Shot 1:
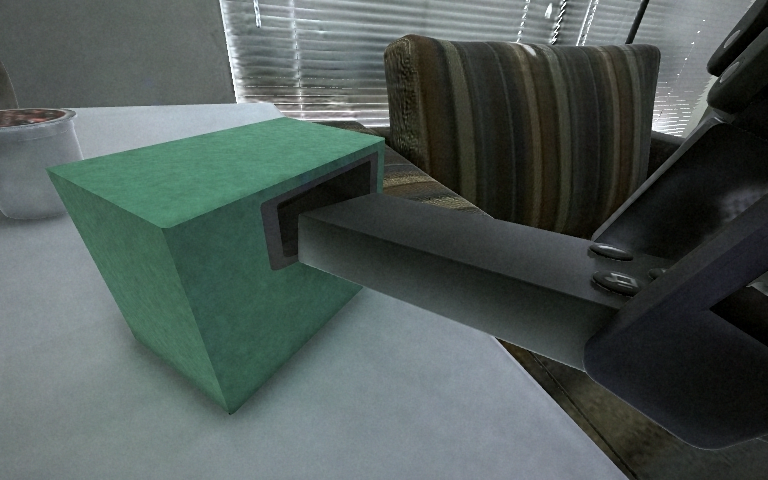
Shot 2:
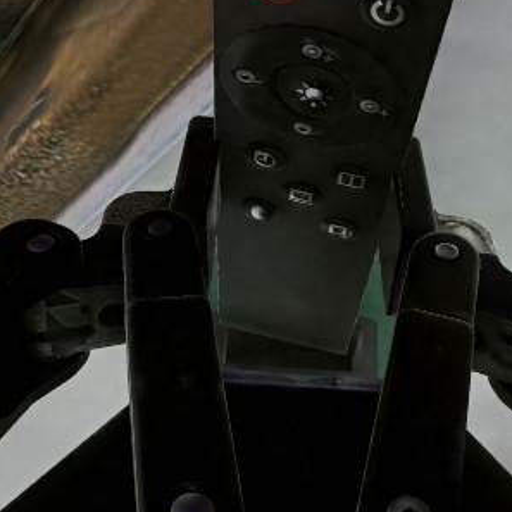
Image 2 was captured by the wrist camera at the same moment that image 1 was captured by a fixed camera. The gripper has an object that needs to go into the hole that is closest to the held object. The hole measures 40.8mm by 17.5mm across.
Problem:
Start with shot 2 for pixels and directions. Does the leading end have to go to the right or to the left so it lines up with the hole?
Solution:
Right
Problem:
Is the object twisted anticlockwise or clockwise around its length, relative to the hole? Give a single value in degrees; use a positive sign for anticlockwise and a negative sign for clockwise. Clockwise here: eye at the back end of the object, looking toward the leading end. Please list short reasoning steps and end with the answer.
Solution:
Across its leading end, its midline runs from (225, 302) to (350, 333)
Matched to the hole, that would run from (223, 314) to (352, 322)
So it's rolled about 11° clockwise
=> -11
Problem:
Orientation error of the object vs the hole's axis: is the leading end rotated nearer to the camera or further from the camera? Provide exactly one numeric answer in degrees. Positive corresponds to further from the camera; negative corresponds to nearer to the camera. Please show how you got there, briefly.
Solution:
Leading end at (288, 318)
50 mm back along its center line: (300, 232)
If it were straight, that would be at (302, 223)
The difference has a component of 8.5 px nearer to the camera
At about 3.29 px/mm, that's 8.5 / 3.29 = 2.6 mm
Its back end leans asin(2.6 / 50) = 3° that way, so its leading end points further from the camera
=> 3
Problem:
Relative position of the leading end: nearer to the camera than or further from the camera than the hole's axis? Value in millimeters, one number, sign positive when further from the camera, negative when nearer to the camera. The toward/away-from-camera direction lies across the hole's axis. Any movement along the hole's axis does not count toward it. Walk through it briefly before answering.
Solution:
Shot 2: leading end at (288, 318), hole at (294, 340)
Shot 1: leading end at (340, 224), hole at (332, 206)
Let g be the gap along the axis, d the offset away from shot 2's camera, and s the offset to the right in shot 2
s ≈ -2.9 mm
In shot 2 it looks 6.3 mm out along the axis: 0.45 g + 0.89 d + 0.01 s = 6.3
In shot 1 it looks 4.0 mm out along the axis: 0.82 g + 0.26 d - 0.51 s = 4.0
Solving: g = 1.0 mm, d = 6.6 mm
=> 6.6
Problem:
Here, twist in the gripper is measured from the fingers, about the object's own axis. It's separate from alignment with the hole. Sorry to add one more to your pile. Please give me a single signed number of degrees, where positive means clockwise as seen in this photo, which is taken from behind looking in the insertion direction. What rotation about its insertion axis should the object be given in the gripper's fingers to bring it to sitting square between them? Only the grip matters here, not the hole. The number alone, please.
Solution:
-11
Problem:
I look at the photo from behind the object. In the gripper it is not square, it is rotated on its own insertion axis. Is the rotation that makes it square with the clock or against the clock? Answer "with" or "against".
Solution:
against
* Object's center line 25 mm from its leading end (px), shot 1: (413, 246)
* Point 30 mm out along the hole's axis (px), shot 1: (425, 237)
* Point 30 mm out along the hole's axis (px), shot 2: (303, 289)
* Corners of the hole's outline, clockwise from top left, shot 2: (227, 309), (362, 319), (362, 372), (222, 363)
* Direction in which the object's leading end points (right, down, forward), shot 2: [-0.13, 0.55, 0.83]
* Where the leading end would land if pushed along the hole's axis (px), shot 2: (288, 319)
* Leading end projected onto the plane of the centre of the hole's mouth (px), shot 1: (337, 223)
